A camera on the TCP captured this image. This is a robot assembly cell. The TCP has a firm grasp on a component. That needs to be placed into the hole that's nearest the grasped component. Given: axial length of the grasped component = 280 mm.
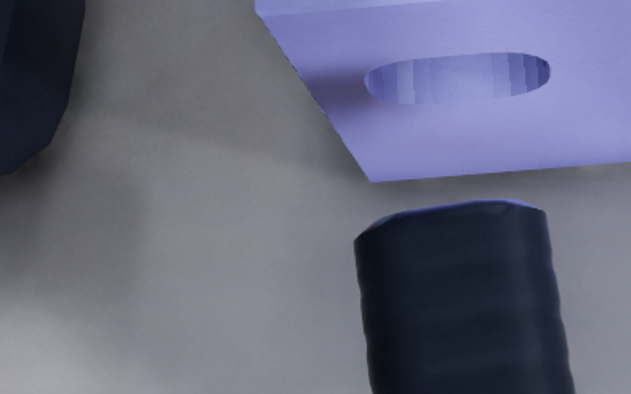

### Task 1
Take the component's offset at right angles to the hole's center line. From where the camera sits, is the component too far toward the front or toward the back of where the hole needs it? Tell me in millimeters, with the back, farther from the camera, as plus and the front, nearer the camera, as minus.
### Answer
-6.0 mm
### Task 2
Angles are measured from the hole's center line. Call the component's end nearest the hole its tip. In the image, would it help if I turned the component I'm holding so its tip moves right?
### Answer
Yes
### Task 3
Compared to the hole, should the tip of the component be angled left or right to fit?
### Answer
Right.
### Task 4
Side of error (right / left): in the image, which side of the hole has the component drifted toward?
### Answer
Left
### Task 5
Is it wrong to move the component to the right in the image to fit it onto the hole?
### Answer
No
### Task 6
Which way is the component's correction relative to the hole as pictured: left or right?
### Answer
Right
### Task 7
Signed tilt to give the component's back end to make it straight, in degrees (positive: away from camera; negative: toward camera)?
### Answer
+4°
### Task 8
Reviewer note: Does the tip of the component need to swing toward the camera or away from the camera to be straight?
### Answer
The tip needs to swing 4° toward the camera.
